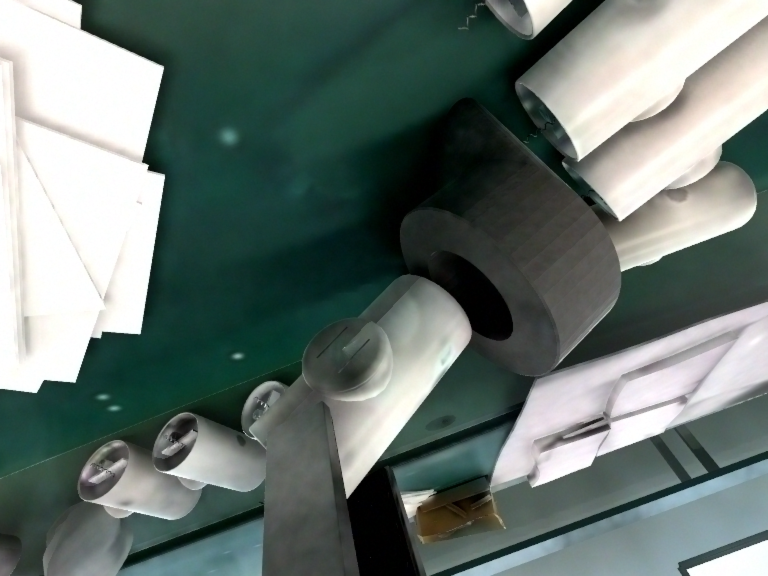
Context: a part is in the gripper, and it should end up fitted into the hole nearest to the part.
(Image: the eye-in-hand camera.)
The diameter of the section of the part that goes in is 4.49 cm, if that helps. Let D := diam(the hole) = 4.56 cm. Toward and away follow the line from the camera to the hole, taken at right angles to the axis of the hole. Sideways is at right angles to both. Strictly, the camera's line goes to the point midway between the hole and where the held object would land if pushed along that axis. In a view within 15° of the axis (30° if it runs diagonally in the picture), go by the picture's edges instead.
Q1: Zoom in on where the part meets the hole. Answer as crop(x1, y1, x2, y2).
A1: crop(120, 116, 580, 576)
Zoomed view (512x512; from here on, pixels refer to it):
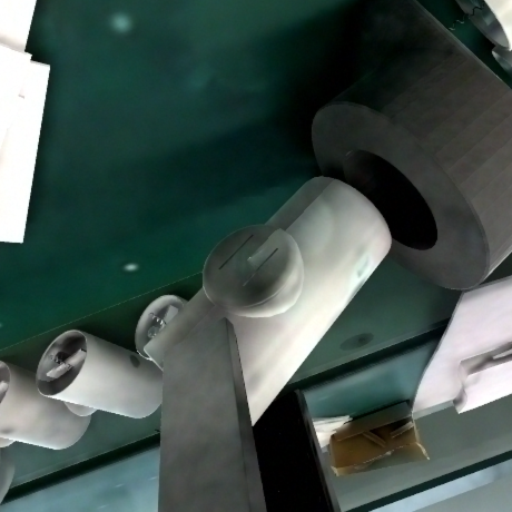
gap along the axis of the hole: 4.3 mm
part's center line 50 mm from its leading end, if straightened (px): (257, 291)
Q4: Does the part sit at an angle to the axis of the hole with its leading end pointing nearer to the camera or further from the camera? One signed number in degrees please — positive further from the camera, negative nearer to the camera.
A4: 7.0
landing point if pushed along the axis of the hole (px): (356, 207)
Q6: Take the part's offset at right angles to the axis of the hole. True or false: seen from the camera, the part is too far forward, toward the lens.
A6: False
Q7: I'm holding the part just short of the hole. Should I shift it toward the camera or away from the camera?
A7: I should shift it toward the camera.
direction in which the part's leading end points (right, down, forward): [0.64, -0.65, 0.42]
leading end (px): (348, 214)
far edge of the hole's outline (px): (368, 215)
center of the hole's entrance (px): (386, 201)
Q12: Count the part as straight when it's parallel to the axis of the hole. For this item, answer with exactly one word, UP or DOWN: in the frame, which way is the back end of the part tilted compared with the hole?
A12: DOWN
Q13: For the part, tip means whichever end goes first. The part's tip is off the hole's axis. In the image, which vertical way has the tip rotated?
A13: Up
